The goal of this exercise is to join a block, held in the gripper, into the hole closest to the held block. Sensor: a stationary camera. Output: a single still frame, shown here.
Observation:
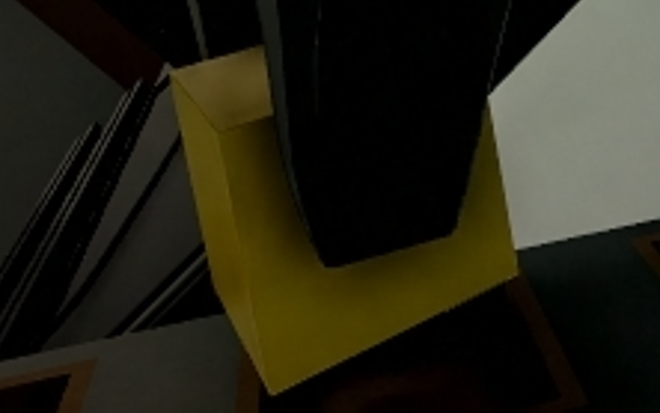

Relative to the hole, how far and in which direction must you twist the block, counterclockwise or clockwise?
Twist it 14° clockwise.
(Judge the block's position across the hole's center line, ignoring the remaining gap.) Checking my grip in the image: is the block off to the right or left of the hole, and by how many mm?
Left, 5.5 mm
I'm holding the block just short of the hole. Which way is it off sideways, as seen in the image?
Left.
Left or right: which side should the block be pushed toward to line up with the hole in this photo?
right
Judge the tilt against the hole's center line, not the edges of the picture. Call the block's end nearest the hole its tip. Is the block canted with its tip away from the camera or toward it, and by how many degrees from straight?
Tip away from the camera, 3°
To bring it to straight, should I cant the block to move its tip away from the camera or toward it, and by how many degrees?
Tip toward the camera, 3°
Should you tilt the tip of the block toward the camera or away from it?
toward
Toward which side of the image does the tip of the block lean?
Right
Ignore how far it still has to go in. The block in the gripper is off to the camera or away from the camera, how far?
Away from the camera, 3.4 mm.
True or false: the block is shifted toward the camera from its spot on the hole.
False
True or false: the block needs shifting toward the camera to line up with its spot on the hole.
True
